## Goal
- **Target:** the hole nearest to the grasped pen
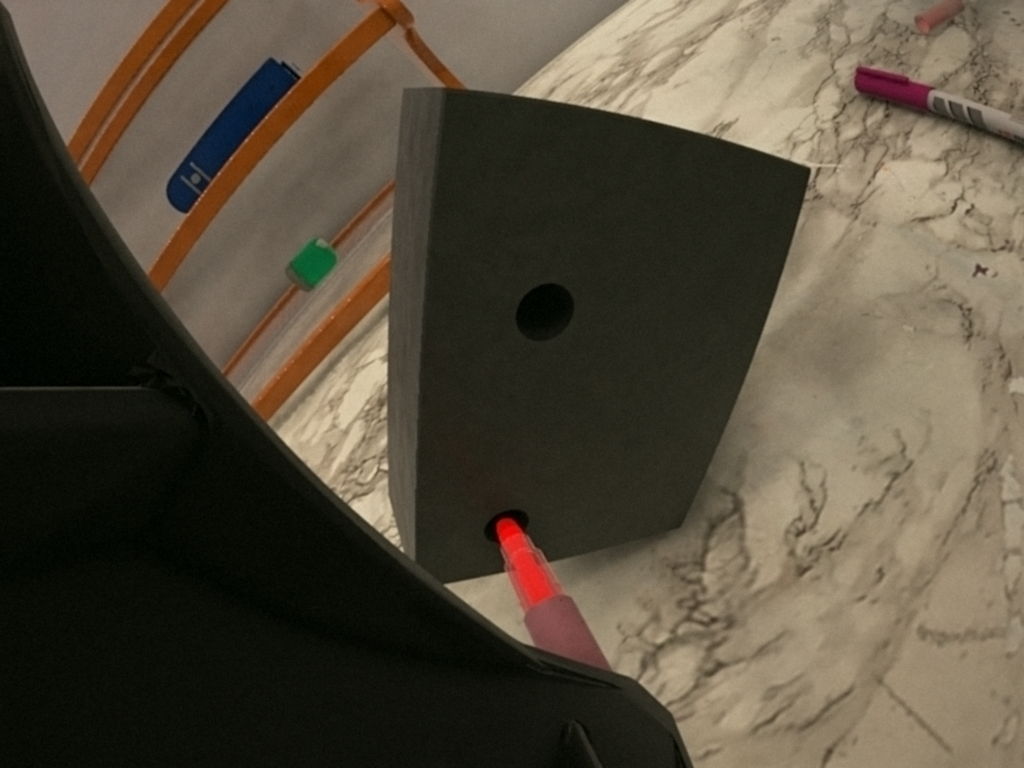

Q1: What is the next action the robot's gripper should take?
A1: Move the grasped pen 6.3 mm away from the camera. Then push it straight in.
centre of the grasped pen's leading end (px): (503, 520)
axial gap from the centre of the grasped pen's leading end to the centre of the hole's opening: 2.8 mm
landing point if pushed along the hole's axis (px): (499, 511)
